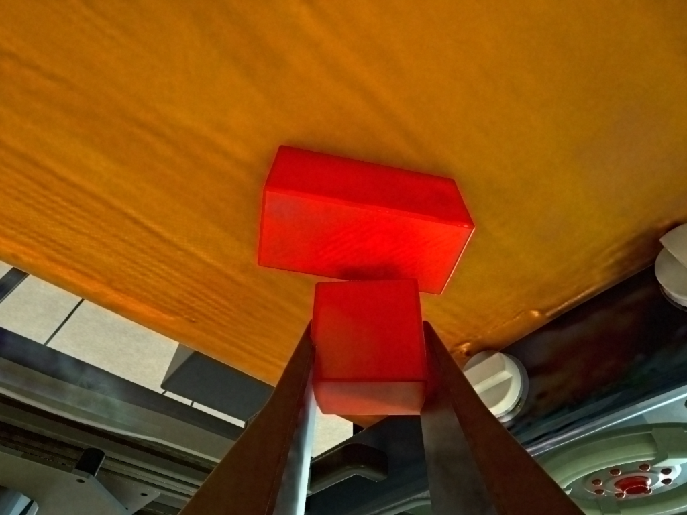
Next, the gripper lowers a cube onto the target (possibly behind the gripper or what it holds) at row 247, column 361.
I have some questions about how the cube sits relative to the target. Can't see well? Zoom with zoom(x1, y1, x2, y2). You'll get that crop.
zoom(150, 95, 570, 515)
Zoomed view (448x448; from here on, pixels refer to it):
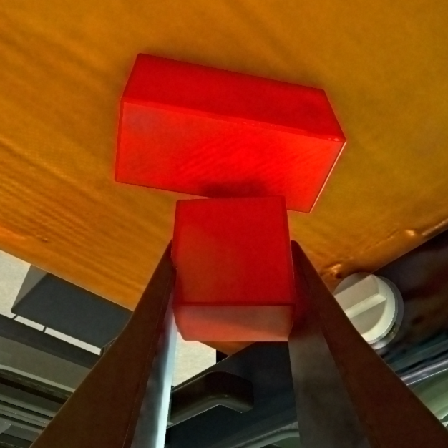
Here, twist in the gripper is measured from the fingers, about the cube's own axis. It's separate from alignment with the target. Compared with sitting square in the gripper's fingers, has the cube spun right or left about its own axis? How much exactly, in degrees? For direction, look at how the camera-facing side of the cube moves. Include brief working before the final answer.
Across its leading end, its midline runs from (183, 225) to (284, 222)
Square in the fingers, that would run from (182, 222) to (283, 225)
So it's rolled about 6° left
Answer: 6 degrees left
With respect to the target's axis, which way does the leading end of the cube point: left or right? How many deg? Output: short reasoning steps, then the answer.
Leading end at (232, 223)
20 mm back along its center line: (233, 289)
If it were straight, that would be at (235, 279)
The difference has a component of 2.1 px left
At about 3.83 px/mm, that's 2.1 / 3.83 = 0.5 mm
Its rear end leans asin(0.5 / 20) = 1° that way, so its leading end points right
Answer: 1 degree right
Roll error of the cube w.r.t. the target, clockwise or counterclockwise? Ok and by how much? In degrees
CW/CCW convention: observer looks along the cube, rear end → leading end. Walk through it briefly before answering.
Across its leading end, its midline runs from (183, 225) to (284, 222)
Matched to the target, that would run from (183, 217) to (281, 230)
So it's rolled about 17° counterclockwise
Answer: 17 degrees counterclockwise
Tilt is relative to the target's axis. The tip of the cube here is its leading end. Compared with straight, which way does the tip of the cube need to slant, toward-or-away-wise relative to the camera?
Away from the camera
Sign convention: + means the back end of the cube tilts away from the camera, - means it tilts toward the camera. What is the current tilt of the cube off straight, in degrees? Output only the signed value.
+14
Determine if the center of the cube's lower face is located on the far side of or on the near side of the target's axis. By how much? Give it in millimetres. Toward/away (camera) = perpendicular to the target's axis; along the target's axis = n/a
18.2 mm to the far side
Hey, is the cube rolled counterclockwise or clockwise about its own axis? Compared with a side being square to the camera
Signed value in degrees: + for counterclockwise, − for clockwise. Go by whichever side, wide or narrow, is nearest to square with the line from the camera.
+3
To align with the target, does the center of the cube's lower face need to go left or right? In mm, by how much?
1.5 mm left
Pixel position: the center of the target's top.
(225, 162)
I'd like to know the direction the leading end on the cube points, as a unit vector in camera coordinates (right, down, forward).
[0.03, -0.79, 0.61]
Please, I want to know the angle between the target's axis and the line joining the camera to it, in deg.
37
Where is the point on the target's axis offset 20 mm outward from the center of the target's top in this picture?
(226, 213)
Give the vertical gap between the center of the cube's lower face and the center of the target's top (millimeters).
6.0
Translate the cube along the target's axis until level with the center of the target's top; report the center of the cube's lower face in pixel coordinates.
(232, 209)
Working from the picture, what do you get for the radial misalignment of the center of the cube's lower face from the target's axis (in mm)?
18.3
